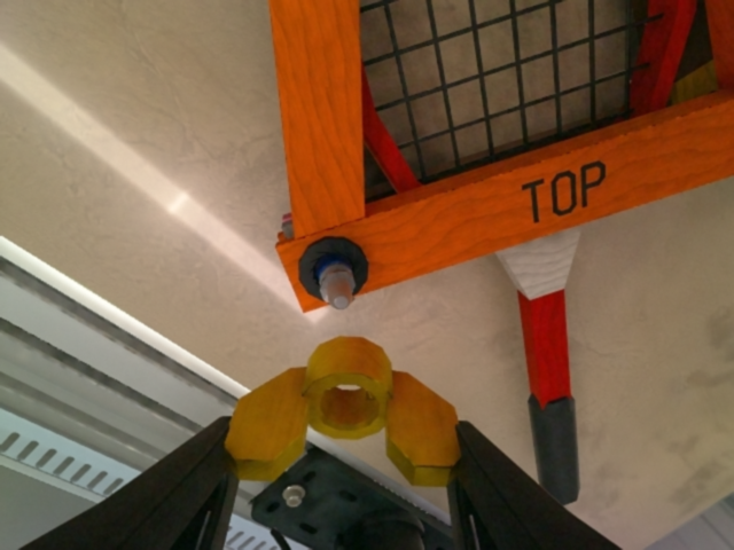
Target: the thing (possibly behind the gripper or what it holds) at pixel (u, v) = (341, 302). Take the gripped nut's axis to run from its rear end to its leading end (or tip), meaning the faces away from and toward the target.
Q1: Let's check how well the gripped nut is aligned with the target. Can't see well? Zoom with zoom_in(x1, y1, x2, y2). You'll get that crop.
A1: zoom_in(240, 220, 470, 450)
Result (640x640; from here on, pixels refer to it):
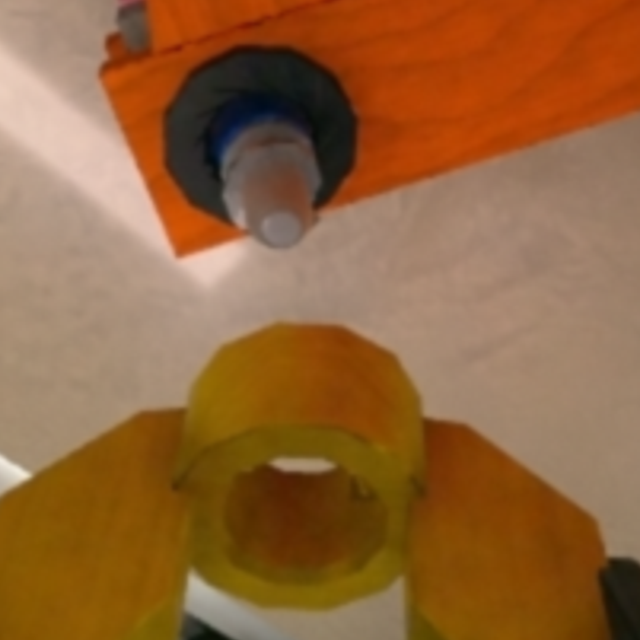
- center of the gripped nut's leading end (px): (305, 412)
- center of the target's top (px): (281, 230)
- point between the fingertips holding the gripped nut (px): (297, 607)
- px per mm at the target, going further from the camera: 7.6
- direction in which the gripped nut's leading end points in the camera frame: [0.00, -0.48, 0.88]
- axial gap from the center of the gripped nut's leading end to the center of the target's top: 25 mm
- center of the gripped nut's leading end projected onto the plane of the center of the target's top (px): (279, 278)
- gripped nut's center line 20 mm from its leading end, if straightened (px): (335, 569)
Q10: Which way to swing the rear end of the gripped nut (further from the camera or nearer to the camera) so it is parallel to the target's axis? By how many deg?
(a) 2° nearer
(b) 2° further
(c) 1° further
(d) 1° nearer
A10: a
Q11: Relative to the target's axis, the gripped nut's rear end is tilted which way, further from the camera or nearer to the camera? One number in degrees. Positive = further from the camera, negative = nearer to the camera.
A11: 2
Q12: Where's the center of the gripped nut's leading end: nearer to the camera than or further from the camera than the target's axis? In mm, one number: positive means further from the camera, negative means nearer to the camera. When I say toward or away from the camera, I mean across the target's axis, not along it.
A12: 6
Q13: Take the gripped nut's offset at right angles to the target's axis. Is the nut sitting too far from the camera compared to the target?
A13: Yes
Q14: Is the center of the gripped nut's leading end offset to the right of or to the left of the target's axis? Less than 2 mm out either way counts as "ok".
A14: ok
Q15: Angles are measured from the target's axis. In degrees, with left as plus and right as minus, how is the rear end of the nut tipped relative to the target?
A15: +9°
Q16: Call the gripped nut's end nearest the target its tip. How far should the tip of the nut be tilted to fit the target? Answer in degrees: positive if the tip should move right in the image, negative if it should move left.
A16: -9°
